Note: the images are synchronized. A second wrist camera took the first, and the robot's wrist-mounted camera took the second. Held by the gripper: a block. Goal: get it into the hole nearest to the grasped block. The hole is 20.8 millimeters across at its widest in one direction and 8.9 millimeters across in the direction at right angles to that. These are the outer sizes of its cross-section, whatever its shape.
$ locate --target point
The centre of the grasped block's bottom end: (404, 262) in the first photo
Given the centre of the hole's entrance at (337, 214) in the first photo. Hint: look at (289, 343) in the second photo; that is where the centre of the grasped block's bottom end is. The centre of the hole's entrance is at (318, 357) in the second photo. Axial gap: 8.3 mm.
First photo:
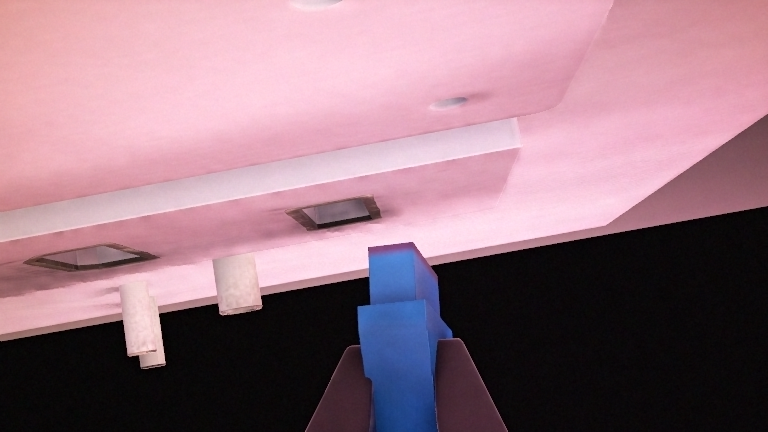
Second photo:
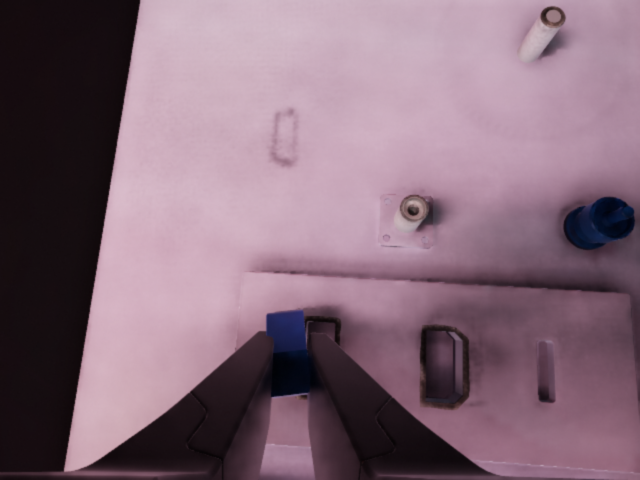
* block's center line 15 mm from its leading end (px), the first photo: (410, 362)
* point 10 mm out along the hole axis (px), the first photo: (349, 282)
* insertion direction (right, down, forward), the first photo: [-0.17, -0.97, 0.14]
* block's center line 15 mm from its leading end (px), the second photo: (288, 358)
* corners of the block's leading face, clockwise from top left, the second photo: (274, 311), (297, 309), (303, 373), (280, 376)
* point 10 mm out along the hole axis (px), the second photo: (317, 359)
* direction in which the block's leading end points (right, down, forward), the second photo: [-0.07, -0.02, 1.00]
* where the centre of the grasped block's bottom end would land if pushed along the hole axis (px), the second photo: (291, 342)
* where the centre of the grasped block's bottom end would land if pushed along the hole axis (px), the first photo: (394, 208)

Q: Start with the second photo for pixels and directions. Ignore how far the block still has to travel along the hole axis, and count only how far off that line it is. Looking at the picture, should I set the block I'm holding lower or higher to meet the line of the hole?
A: lower

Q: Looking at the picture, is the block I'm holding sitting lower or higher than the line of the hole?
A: higher

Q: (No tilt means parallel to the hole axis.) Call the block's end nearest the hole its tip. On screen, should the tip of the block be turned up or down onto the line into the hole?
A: down

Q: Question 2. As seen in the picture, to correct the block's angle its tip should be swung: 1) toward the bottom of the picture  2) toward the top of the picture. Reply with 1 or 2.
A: 1

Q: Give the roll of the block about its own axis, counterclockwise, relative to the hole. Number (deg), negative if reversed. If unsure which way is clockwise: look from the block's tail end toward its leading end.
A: 9

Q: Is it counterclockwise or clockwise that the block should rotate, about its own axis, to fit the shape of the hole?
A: clockwise

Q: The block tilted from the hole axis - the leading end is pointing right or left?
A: left

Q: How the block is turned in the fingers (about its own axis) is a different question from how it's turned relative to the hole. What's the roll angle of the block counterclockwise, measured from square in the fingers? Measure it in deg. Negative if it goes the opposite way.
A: 8

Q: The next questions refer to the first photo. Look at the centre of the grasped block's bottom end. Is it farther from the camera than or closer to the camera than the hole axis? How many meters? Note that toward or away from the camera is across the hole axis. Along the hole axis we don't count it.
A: 0.0034 m farther

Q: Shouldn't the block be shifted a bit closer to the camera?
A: Yes
